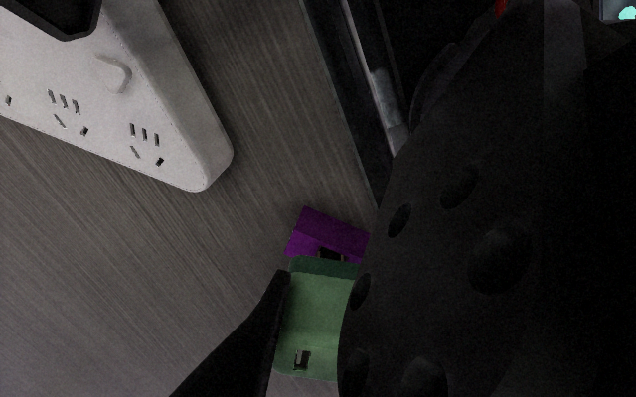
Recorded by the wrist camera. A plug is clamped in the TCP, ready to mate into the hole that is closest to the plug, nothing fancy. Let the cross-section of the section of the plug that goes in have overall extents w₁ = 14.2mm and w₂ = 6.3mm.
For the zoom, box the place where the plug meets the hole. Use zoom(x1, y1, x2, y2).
zoom(260, 220, 390, 350)
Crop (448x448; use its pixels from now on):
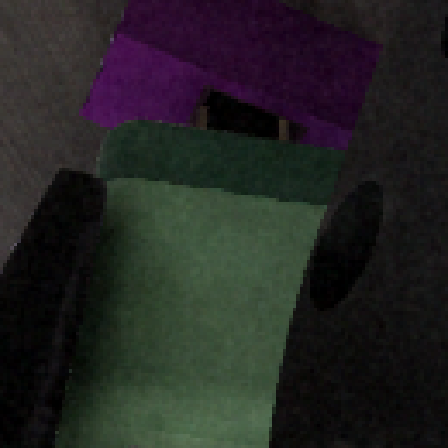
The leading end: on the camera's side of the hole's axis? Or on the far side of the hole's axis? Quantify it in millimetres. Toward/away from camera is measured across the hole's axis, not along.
5.7 mm to the camera's side
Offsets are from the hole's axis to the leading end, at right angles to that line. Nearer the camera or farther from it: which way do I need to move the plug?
Farther from it.
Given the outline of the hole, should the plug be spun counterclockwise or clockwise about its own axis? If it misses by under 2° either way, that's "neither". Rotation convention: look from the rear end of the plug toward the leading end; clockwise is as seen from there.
clockwise
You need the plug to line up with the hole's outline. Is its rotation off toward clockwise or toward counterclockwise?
It's off toward counterclockwise.
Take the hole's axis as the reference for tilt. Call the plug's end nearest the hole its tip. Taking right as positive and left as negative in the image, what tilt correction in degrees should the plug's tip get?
7°
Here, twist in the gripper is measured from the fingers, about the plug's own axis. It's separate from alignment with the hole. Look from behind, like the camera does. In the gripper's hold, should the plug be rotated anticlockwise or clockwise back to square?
It should be rotated clockwise by 12 degrees.
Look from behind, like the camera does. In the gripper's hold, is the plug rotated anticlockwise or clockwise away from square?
It's rotated anticlockwise by 12 degrees.
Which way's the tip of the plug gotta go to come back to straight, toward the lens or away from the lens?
Toward
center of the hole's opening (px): (247,125)
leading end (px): (240,124)
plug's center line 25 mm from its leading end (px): (235,242)
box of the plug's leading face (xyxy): [193, 102, 287, 146]
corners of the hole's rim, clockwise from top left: (211,89), (301,127), (281,159), (194,123)
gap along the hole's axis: 6.8 mm
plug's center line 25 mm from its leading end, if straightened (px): (214,242)
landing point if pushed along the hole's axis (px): (246,98)
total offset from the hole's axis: 5.8 mm
